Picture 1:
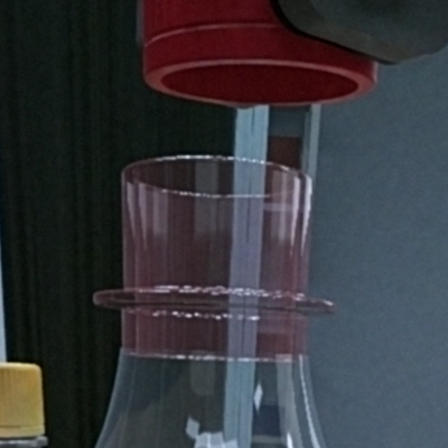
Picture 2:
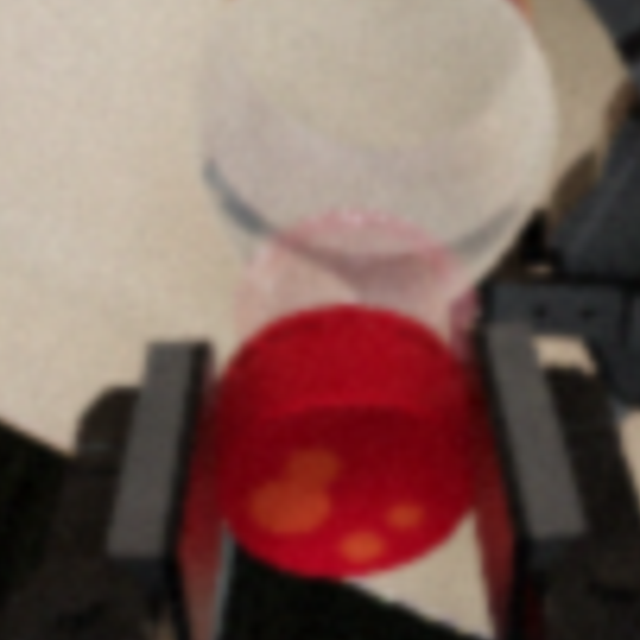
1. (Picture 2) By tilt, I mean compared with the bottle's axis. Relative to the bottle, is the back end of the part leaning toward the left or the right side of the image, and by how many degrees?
Toward the right side, 5 degrees
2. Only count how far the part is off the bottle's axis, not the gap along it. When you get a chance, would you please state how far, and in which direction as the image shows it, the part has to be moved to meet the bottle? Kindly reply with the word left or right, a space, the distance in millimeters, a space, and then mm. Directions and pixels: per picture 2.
right 1 mm
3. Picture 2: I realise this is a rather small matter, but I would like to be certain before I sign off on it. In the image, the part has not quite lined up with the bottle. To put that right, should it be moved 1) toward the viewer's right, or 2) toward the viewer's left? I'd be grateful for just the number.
1
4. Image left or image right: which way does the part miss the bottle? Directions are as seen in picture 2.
Image left
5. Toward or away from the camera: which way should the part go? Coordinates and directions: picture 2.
Away from the camera
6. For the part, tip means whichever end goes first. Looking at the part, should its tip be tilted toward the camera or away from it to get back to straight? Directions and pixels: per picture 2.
away
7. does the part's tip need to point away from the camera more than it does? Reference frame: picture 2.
yes
